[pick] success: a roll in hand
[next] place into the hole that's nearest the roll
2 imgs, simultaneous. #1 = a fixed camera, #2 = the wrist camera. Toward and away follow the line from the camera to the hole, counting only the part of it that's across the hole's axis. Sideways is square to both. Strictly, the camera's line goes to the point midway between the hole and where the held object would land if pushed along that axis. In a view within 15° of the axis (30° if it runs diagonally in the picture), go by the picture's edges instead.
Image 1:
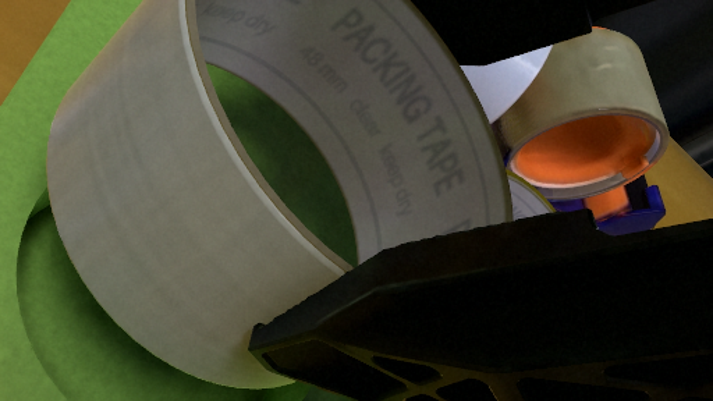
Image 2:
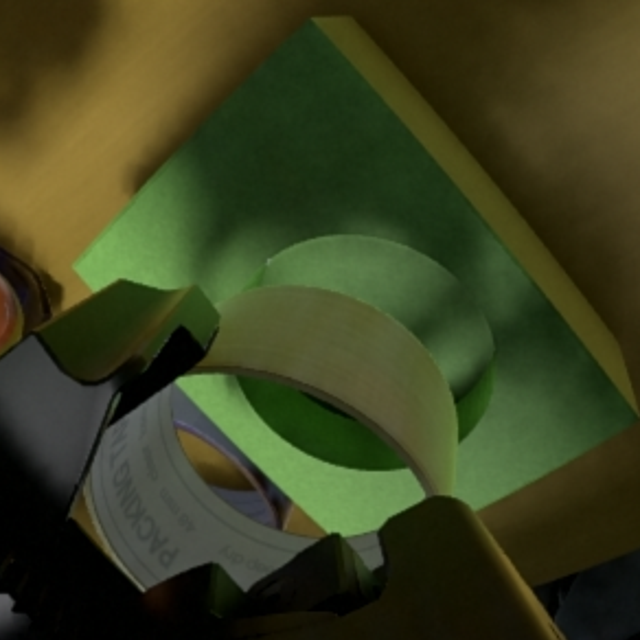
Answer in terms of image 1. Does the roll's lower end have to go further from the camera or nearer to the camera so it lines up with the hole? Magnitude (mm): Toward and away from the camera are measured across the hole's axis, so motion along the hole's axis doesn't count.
Further, 0.6 mm

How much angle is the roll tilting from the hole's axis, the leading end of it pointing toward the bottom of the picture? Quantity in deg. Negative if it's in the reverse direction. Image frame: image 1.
-4

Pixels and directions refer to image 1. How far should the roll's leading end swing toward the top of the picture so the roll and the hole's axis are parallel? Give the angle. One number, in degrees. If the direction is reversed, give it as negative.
-4

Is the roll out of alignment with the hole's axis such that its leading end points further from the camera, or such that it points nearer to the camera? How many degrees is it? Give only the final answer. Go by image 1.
Nearer, 4°

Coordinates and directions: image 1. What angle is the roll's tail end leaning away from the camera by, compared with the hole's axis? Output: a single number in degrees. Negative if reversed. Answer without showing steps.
4
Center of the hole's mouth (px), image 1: [193, 283]
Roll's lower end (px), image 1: [232, 205]
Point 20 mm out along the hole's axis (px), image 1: [234, 252]
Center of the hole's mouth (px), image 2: [357, 364]
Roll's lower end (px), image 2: [303, 427]
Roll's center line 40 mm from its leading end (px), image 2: [259, 521]
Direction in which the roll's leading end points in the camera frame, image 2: [0.19, -0.25, 0.95]
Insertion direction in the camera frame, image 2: [0.23, -0.33, 0.92]
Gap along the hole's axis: 30.7 mm
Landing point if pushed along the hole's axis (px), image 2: [331, 369]
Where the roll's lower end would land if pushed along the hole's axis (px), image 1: [170, 259]

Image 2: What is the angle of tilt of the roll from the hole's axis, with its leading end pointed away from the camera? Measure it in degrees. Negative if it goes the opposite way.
5

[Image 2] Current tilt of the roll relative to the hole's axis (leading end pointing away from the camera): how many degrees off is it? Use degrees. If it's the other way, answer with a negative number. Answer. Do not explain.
5
